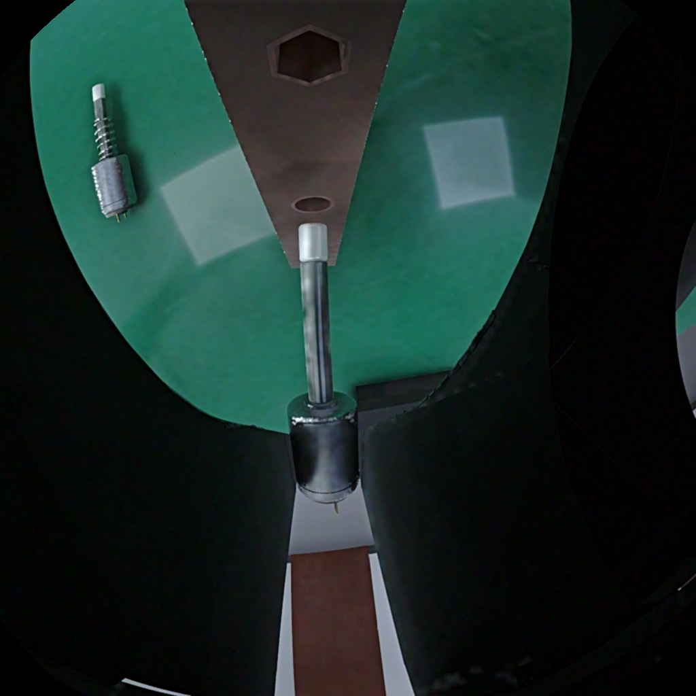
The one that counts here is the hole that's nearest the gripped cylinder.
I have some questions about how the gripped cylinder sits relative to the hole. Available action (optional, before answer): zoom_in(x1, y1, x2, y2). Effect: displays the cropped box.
zoom_in(250, 170, 430, 350)
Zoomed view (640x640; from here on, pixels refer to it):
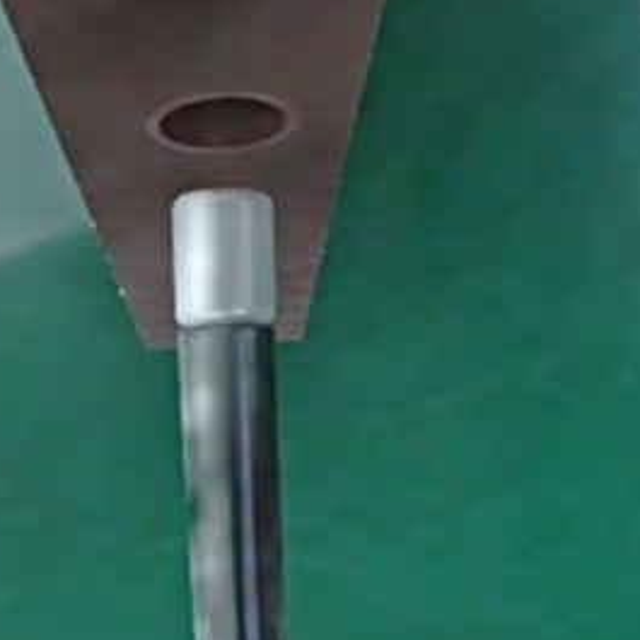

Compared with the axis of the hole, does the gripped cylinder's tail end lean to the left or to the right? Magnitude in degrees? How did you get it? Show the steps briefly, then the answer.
Leading end at [222, 194]
30 mm back along its center line: [239, 587]
If it were straight, that would be at [245, 595]
The difference has a component of 6.2 px to the left
At about 13.43 px/mm, that's 6.2 / 13.43 = 0.5 mm
Its tail end leans asin(0.5 / 30) = 1° that way, so its leading end points to the right
Final answer: Left, 1°

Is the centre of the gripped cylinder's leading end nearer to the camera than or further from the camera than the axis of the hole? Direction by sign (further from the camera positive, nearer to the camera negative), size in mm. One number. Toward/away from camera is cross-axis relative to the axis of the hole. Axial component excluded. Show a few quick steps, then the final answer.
Leading end at [222, 194], hole at [223, 124]
Gap along the axis ≈ 5.8 mm
Pushed straight in, it lands at [218, 126]
Its miss has a component of 1.8 px further from the camera
Scale that way ≈ 5.2 px/mm
Offset = 1.8 / 5.2 = 0.3 mm
Final answer: 0.3

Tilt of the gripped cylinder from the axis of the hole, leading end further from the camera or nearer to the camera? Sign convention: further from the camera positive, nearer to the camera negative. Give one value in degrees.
-11
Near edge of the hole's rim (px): [222, 97]
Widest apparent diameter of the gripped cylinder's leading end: 99 px
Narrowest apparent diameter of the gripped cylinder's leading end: 15 px
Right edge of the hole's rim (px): [287, 121]
